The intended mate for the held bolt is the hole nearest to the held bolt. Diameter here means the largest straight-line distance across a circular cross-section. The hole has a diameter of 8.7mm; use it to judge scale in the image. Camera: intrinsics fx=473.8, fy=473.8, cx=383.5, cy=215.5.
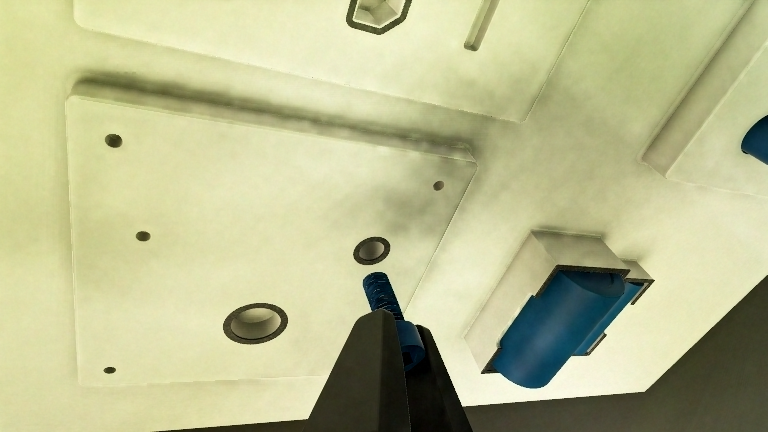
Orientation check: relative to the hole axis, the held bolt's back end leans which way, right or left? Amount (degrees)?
0°
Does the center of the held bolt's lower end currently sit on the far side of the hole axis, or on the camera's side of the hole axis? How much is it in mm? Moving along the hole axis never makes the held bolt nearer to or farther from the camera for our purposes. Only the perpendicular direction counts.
Camera's side, 4.0 mm
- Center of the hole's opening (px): (371, 251)
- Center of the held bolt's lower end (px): (374, 280)
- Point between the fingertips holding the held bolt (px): (387, 322)
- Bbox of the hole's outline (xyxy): [359, 241, 384, 260]
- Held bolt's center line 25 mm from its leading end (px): (398, 347)
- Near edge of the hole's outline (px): (368, 242)
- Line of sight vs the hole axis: 46°
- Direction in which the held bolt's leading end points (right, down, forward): [-0.27, -0.62, 0.73]
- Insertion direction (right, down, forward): [-0.27, -0.62, 0.74]
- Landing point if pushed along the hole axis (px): (362, 245)
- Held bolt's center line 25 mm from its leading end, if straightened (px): (398, 346)
